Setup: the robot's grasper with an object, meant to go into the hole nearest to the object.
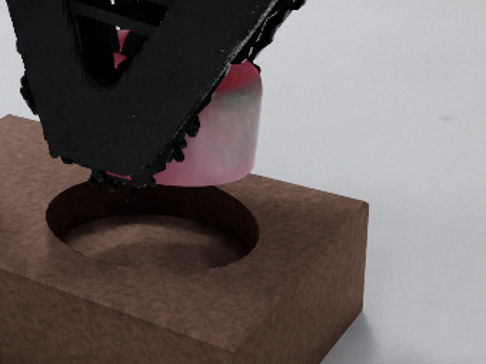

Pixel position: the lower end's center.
(149, 142)
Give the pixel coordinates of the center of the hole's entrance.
(152, 218)
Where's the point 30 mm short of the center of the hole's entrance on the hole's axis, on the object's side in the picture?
(145, 44)
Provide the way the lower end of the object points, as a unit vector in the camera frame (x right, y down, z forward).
[0.00, 0.92, 0.40]
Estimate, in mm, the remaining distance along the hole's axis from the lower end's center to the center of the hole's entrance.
13 mm
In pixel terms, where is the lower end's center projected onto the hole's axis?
(149, 143)
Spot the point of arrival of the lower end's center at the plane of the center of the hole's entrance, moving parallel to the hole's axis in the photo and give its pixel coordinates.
(151, 216)
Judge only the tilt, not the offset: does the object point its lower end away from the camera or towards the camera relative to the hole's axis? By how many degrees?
2° towards
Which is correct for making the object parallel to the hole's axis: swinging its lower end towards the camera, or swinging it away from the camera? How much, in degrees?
2° away
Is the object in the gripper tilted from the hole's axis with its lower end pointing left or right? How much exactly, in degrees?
5° left
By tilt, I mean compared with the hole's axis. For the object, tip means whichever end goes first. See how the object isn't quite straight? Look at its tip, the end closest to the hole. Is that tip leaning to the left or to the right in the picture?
Left
